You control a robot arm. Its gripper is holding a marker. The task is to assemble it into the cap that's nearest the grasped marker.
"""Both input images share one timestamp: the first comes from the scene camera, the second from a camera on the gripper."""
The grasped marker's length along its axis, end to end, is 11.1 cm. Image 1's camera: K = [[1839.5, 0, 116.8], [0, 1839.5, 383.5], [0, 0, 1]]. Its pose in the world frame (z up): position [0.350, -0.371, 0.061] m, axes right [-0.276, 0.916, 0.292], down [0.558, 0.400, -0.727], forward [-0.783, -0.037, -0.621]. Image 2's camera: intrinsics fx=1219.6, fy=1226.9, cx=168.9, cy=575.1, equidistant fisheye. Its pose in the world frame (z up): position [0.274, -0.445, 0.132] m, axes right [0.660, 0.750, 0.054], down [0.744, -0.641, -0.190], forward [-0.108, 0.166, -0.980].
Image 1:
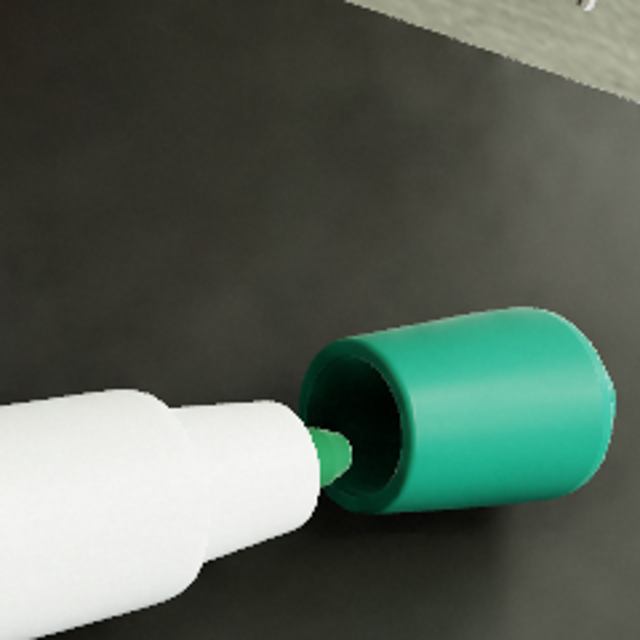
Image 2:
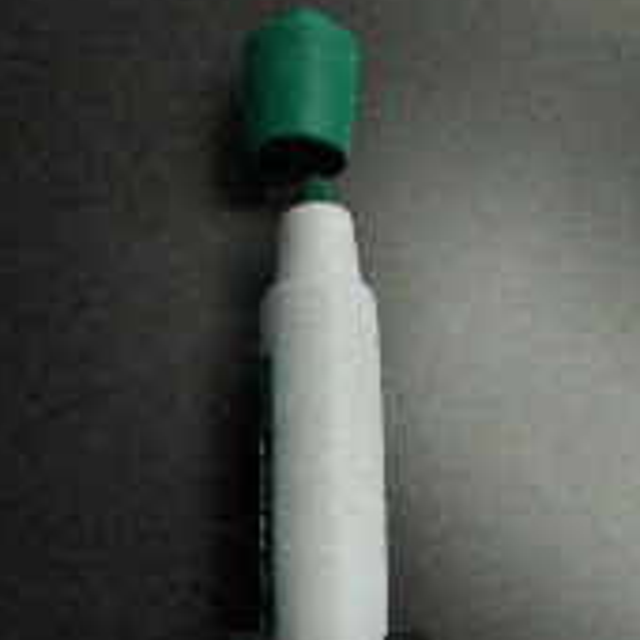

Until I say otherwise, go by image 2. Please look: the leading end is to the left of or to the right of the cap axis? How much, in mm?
Right, 3.2 mm
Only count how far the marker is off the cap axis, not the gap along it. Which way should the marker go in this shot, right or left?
It should go left.
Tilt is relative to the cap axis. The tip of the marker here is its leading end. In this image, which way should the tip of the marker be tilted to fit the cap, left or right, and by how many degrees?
Right, 5 degrees
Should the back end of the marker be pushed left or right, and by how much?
Left, 5°
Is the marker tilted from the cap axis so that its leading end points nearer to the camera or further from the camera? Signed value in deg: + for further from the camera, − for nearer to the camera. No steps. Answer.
0
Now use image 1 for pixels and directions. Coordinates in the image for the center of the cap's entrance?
(351,427)
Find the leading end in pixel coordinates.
(341,451)
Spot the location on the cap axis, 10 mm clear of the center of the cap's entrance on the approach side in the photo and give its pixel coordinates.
(258,439)
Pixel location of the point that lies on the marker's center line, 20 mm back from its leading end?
(155,491)
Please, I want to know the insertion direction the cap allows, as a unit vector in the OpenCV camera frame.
[0.87, -0.09, 0.49]
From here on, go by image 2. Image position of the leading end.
(314,179)
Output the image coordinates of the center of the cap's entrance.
(295,161)
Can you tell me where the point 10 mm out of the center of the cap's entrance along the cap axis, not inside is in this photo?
(291,215)
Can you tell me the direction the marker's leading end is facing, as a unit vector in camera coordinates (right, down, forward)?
[0.02, -0.98, 0.20]
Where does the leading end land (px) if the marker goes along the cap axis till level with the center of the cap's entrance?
(315,162)
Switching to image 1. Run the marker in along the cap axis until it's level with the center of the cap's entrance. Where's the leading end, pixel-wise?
(371,447)
